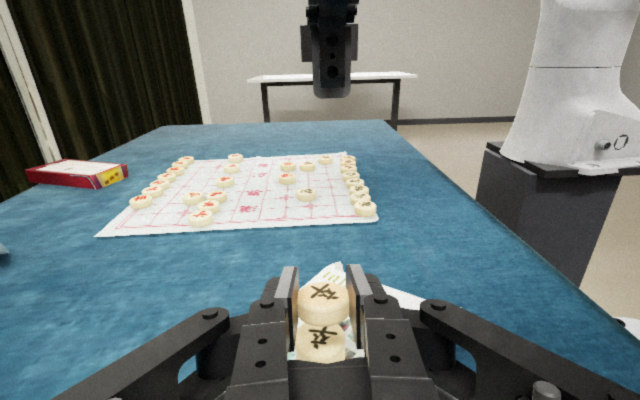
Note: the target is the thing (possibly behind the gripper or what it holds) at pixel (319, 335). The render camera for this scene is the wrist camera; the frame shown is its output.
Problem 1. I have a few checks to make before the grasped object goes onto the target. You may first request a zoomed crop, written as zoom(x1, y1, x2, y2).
zoom(270, 260, 410, 400)
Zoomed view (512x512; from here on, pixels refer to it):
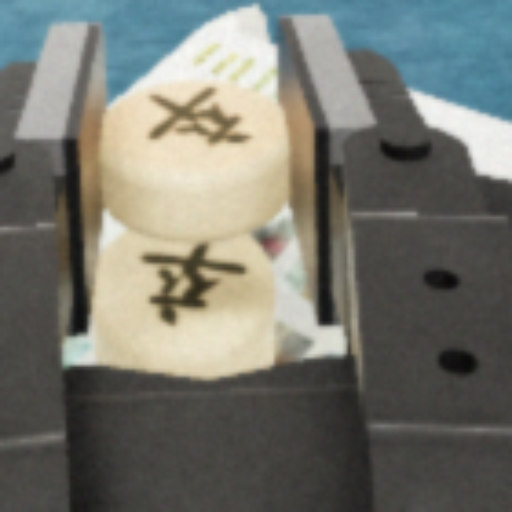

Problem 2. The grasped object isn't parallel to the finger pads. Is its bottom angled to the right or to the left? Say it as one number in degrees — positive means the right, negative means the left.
0.0

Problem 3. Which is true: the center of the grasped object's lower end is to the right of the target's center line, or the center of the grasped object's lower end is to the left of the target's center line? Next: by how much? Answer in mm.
right, 2.1 mm

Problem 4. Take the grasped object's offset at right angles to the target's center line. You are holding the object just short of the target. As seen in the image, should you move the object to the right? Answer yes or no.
No

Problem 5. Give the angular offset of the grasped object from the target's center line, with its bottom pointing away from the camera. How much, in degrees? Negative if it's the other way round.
-11.3

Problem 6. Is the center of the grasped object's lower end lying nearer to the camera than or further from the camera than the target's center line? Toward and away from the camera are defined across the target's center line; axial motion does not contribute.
nearer

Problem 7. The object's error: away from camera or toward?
Toward the camera.
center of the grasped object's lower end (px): (195, 190)
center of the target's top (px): (182, 275)
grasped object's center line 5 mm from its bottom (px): (194, 155)
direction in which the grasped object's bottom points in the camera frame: [0.03, 0.97, 0.22]
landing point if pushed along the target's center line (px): (198, 287)
